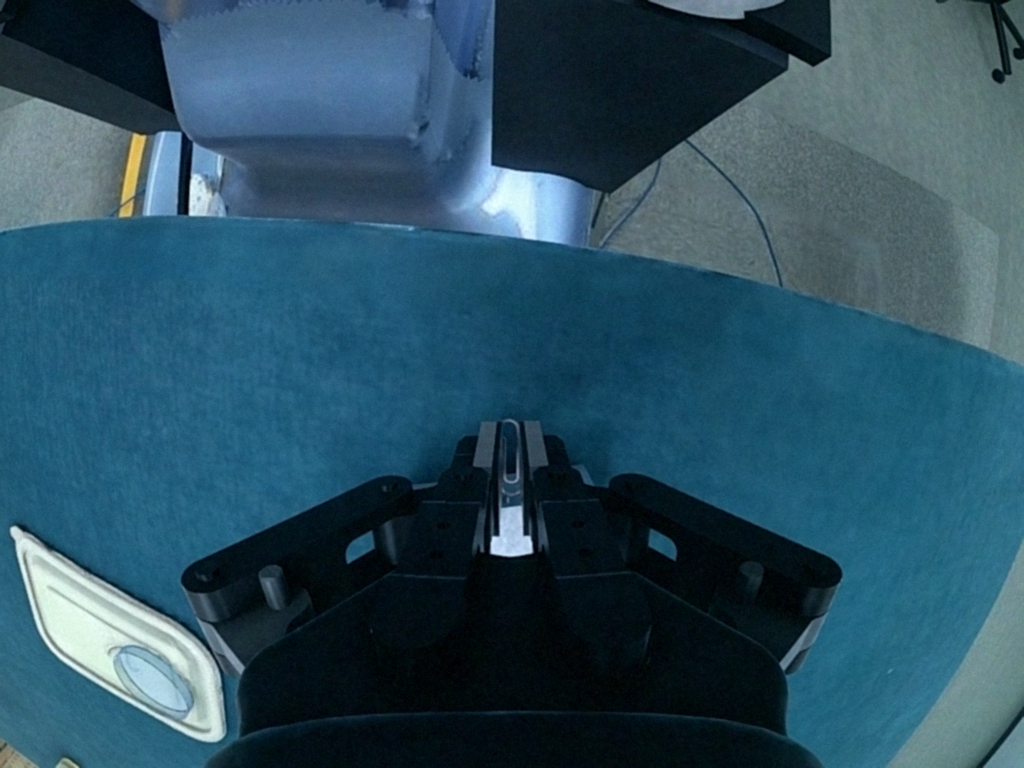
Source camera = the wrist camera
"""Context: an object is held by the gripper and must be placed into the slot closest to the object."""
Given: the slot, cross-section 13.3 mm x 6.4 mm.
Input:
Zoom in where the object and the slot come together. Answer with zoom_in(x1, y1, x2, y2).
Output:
zoom_in(430, 410, 560, 540)
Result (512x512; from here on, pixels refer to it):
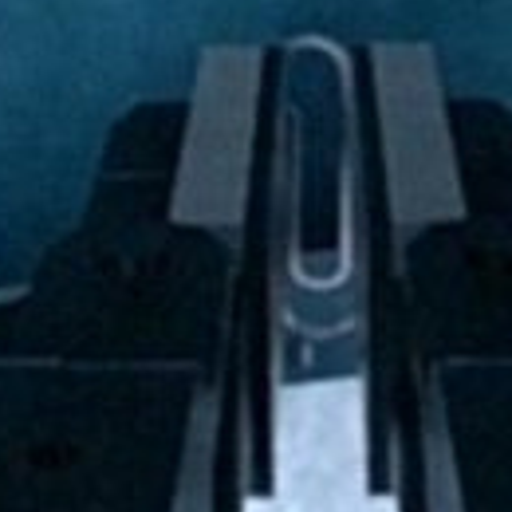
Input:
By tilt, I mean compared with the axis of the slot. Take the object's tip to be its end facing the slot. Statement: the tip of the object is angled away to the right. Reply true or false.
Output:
false
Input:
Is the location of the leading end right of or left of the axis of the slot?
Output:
right
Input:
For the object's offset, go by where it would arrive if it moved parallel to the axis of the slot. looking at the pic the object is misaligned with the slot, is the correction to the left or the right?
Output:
to the left
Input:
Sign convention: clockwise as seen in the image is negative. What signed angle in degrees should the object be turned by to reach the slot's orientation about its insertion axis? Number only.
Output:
10
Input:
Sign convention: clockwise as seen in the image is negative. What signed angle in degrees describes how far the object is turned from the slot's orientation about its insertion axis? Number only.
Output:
-10
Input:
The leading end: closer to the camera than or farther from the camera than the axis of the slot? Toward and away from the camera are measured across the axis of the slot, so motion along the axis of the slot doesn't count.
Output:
closer
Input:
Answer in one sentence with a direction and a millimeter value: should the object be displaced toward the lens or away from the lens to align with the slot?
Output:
It should be displaced 2.2 mm away from the lens.
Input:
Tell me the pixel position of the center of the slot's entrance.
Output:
[238, 361]
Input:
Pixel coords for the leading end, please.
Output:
[320, 337]
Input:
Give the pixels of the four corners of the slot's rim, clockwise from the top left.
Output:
[167, 354], [309, 338], [312, 367], [165, 384]
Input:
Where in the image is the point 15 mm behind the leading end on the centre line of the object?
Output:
[318, 180]
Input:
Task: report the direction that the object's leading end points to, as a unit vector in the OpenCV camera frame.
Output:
[0.01, 0.98, 0.18]
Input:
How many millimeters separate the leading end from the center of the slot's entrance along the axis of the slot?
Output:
2.3 mm
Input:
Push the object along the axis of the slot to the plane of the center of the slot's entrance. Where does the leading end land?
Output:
[323, 360]
